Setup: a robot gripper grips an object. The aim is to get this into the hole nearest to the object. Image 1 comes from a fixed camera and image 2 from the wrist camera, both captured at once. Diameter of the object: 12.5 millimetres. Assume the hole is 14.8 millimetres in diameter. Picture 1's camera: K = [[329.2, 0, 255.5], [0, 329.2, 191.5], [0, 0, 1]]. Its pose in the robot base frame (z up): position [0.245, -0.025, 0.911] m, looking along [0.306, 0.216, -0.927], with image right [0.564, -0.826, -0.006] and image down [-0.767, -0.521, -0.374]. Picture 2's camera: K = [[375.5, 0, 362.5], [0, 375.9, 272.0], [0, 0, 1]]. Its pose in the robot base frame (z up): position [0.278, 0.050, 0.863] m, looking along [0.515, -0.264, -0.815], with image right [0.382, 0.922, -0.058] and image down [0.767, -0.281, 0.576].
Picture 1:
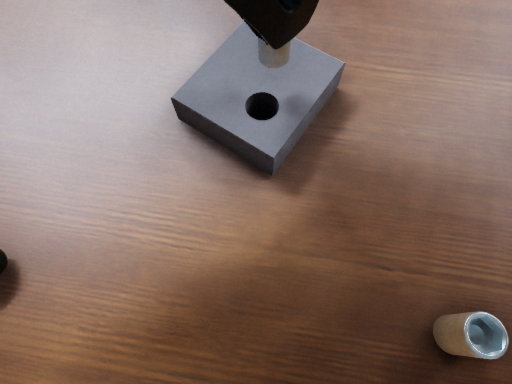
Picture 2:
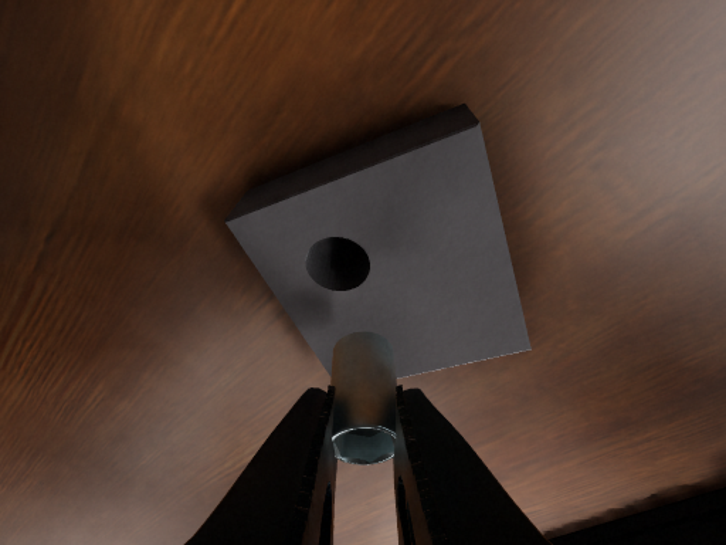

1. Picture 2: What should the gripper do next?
Swing the object's back end 4 deg left, pivoting on its leading end. Move the object 8 mm left and 9 mm towards the camera. Then push it straight in.
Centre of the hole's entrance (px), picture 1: x=262, y=105
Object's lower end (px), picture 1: x=273, y=57
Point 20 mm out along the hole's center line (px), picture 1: x=262, y=73
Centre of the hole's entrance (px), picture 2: x=337, y=265
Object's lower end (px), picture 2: x=363, y=351
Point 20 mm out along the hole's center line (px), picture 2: x=325, y=326
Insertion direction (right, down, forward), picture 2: [0.06, -0.58, 0.82]
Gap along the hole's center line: 16 mm
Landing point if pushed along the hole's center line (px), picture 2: x=367, y=300
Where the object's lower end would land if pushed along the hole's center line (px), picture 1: x=272, y=85
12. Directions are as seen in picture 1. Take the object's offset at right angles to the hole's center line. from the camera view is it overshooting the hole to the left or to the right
to the right
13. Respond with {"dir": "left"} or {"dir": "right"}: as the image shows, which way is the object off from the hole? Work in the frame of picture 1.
{"dir": "right"}
